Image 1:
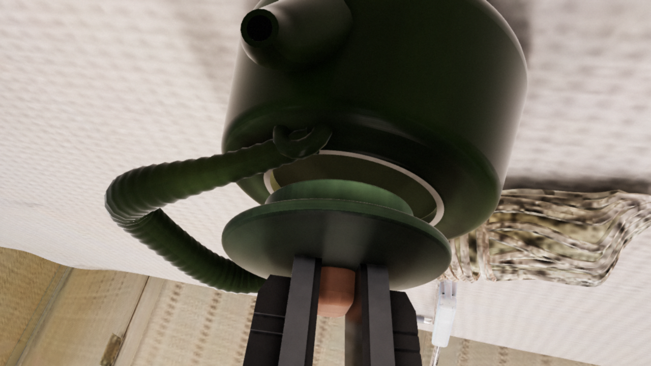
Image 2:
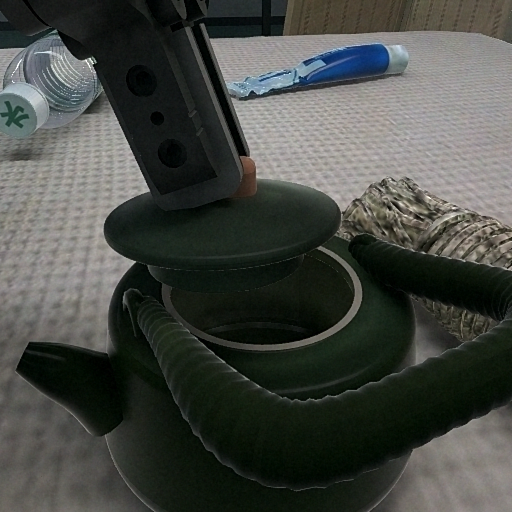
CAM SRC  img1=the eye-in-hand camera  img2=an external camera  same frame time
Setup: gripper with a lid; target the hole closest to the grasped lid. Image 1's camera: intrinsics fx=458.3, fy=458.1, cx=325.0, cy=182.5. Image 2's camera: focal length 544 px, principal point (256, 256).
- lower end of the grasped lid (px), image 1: (338, 215)
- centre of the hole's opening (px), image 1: (351, 200)
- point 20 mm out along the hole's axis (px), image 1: (338, 260)
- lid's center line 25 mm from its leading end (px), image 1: (331, 303)
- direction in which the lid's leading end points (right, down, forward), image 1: [0.08, -0.87, 0.49]
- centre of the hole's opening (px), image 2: (261, 283)
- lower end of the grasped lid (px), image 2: (226, 257)
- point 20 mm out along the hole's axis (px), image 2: (262, 221)
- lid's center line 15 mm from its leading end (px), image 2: (222, 204)
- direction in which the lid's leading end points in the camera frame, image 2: [0.04, 0.91, 0.41]
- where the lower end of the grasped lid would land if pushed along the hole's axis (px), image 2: (226, 288)
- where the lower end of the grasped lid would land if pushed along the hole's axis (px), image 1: (345, 184)
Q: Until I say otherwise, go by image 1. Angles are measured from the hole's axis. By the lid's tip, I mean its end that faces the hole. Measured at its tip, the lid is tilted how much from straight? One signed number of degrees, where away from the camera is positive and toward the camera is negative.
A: +2.9°
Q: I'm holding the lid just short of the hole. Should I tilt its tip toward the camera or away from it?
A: Toward the camera.
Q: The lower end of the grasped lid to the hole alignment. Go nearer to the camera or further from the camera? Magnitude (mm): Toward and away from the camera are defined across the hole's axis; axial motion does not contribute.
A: further, 9.8 mm
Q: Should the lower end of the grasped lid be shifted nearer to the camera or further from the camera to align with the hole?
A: further
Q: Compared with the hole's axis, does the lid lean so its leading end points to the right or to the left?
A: left
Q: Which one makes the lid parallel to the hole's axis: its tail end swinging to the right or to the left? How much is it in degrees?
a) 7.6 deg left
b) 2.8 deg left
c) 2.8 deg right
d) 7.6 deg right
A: a
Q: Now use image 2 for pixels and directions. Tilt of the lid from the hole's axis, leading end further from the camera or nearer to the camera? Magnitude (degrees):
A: nearer, 7.7 deg
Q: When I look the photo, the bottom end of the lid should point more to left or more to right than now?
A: left
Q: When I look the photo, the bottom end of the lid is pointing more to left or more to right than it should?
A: right
